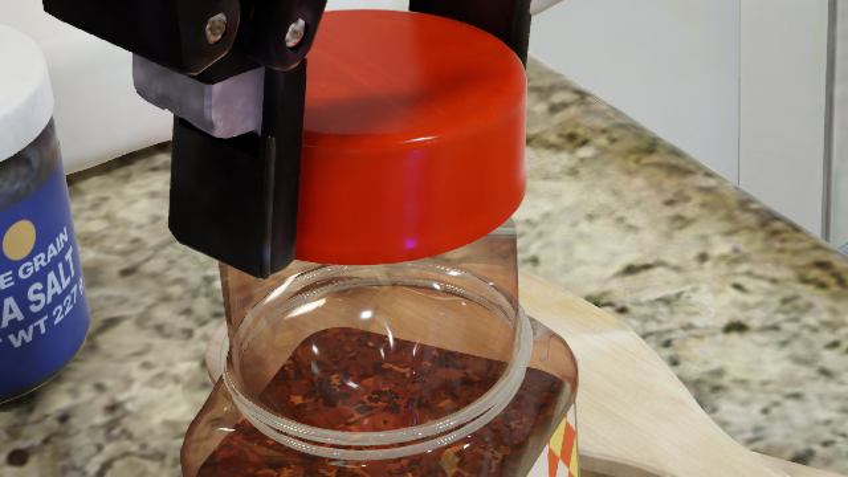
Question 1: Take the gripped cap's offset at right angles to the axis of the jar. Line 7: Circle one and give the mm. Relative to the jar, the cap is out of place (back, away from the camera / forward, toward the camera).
Back, away from the camera, 8 mm
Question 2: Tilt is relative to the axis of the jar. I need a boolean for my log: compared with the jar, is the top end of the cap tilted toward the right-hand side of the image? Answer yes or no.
yes
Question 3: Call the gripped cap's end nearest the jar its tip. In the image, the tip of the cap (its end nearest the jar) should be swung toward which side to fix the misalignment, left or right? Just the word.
right
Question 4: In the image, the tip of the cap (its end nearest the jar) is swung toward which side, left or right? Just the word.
left
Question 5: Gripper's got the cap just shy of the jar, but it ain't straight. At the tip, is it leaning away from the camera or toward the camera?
Toward
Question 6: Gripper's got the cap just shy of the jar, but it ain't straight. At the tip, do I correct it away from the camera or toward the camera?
Away
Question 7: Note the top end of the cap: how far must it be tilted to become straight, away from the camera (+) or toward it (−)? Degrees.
-6°
